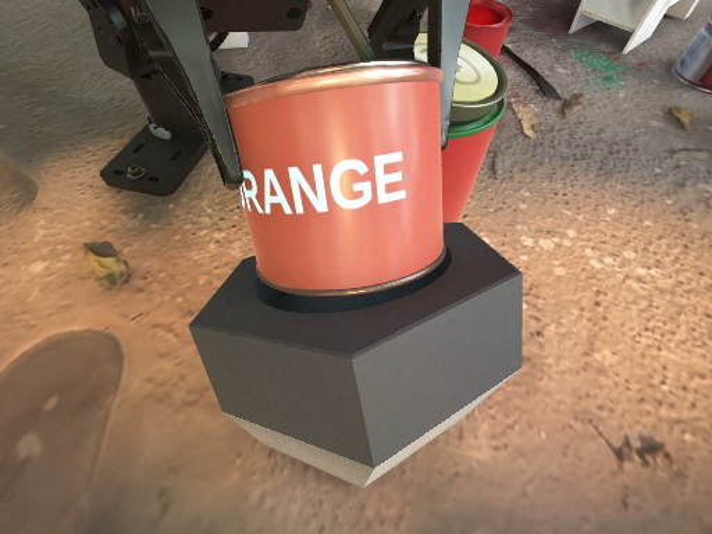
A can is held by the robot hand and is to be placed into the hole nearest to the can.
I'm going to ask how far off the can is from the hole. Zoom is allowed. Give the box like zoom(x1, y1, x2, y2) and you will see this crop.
zoom(140, 30, 580, 470)
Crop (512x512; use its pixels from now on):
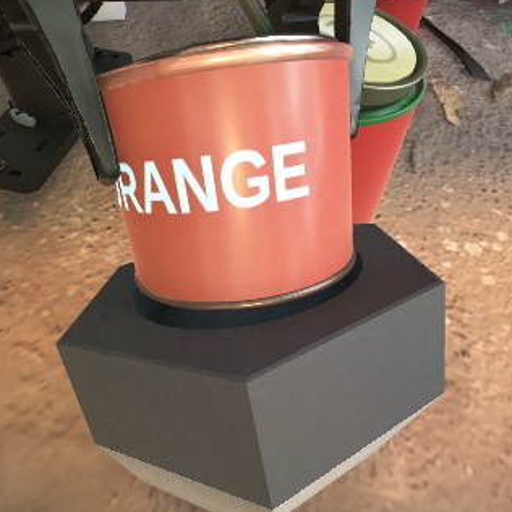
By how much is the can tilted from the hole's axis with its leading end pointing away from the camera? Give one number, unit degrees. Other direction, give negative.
1
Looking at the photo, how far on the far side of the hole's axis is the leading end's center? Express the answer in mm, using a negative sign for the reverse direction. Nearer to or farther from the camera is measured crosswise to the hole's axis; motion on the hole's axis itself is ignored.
0.1
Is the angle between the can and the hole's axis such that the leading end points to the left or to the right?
left
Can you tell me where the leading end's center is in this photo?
(244, 260)
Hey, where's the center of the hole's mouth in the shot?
(245, 271)
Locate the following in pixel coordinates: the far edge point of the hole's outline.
(239, 239)
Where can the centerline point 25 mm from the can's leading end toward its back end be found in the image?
(236, 193)
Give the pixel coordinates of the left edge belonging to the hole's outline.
(132, 292)
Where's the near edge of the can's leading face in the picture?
(253, 309)
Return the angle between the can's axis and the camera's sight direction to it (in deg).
70
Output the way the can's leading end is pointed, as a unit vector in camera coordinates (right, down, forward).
[0.11, 0.92, 0.38]
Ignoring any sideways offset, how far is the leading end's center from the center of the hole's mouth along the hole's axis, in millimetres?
4.3 mm
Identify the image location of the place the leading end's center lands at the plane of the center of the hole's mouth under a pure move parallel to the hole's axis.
(246, 270)
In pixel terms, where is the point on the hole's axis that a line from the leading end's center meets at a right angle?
(243, 260)
